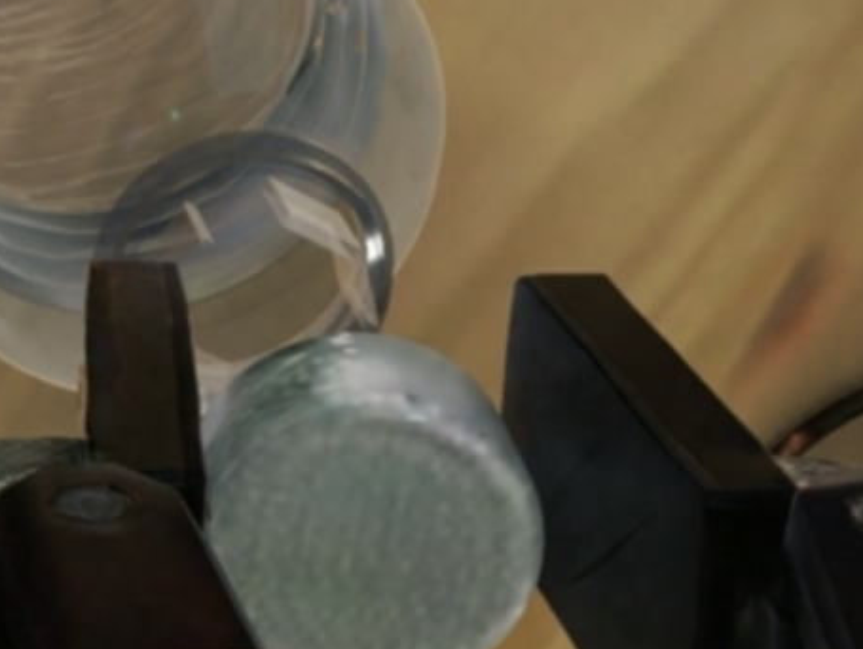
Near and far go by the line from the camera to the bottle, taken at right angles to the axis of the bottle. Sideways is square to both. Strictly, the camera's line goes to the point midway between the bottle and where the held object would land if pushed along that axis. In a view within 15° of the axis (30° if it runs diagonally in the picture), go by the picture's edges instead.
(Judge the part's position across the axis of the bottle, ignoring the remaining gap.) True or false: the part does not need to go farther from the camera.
False
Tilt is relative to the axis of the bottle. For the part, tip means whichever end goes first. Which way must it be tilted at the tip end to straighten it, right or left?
left
